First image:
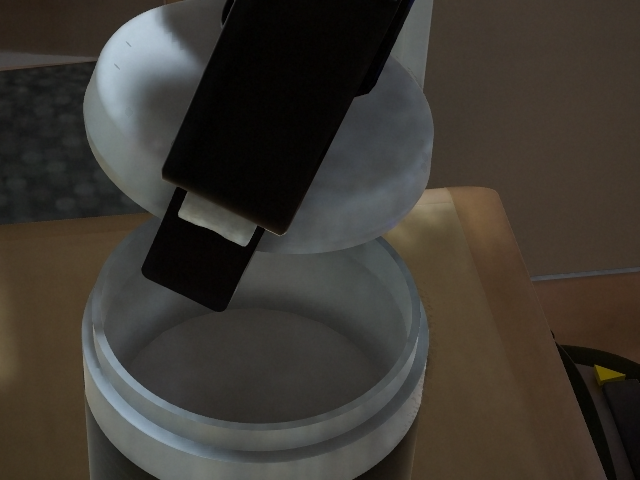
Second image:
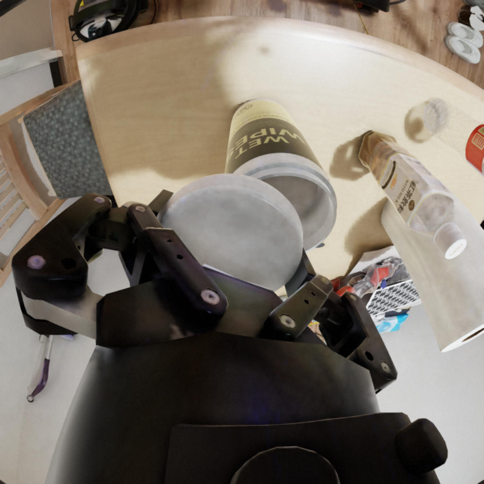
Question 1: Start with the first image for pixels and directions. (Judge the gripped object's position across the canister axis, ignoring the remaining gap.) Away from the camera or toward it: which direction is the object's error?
Away from the camera.
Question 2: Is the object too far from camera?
Yes
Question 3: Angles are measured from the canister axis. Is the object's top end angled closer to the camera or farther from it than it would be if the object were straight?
It's angled farther from the camera.
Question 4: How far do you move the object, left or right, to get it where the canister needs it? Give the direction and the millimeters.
1.0 mm right
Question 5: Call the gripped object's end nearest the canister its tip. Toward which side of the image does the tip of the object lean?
Left
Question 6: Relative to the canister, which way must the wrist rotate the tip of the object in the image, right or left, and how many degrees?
Right, 9.7 degrees
